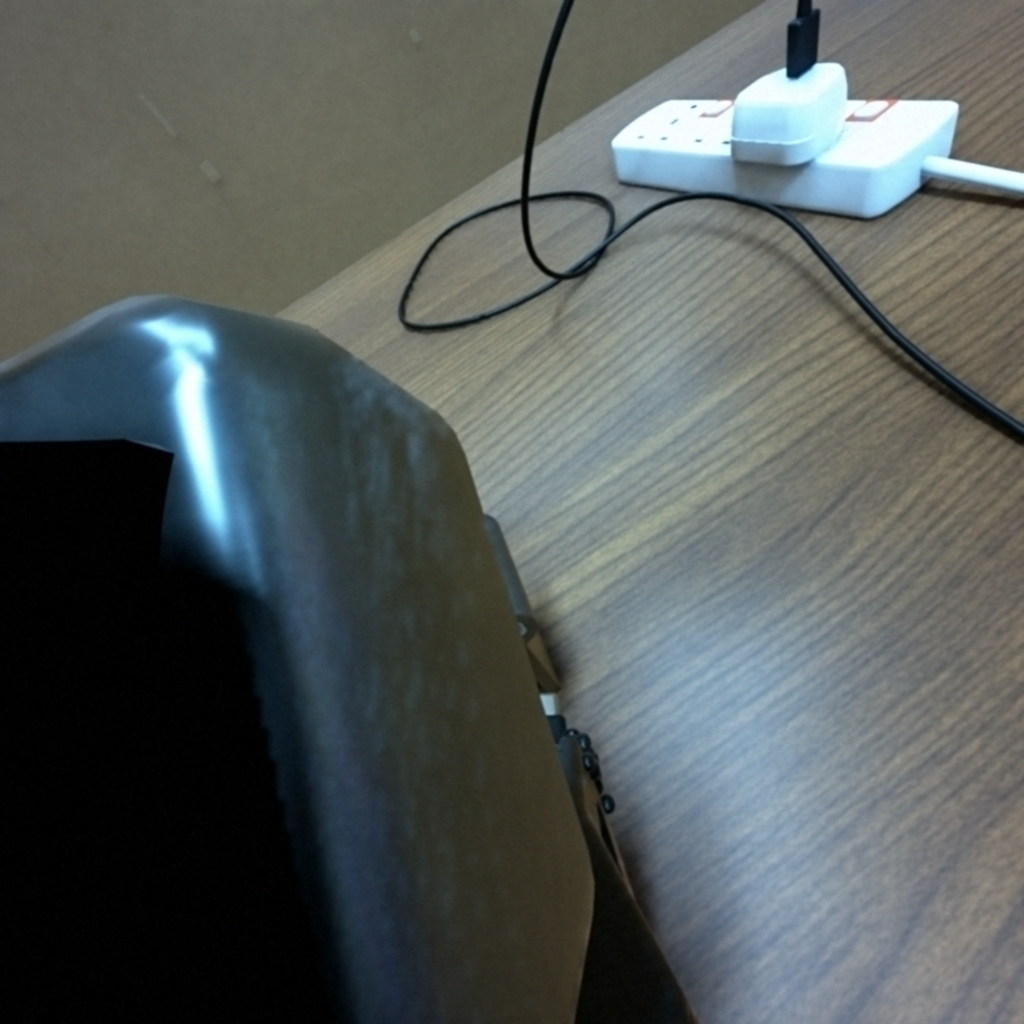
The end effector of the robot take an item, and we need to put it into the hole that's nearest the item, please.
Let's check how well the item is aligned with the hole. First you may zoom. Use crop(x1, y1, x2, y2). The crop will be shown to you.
crop(430, 580, 580, 730)
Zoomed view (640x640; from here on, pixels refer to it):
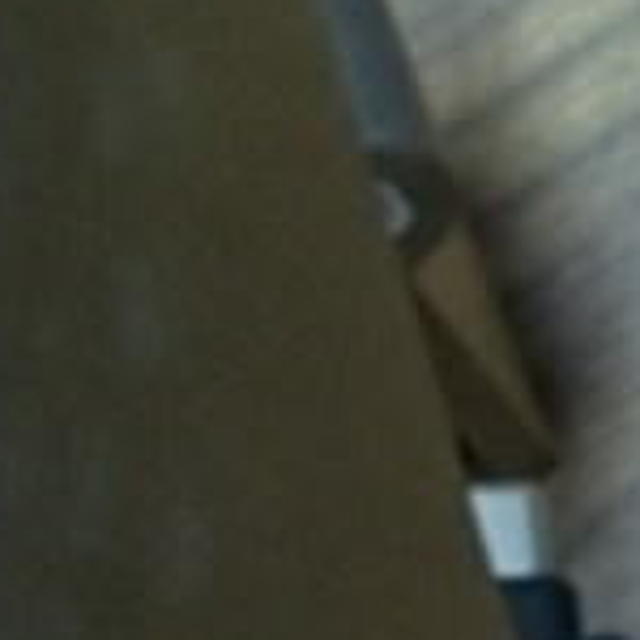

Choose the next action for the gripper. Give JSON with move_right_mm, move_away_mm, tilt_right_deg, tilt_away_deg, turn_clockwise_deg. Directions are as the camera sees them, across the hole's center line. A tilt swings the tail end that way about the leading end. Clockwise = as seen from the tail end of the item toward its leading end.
{"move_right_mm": -5.1, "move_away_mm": -5.4, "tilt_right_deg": 14, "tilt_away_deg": 13, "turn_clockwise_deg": -21}

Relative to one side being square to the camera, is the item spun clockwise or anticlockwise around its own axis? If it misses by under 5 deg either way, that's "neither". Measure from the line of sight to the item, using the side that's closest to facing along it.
neither
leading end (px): (479, 488)
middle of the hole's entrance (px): (312, 242)
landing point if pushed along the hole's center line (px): (395, 254)
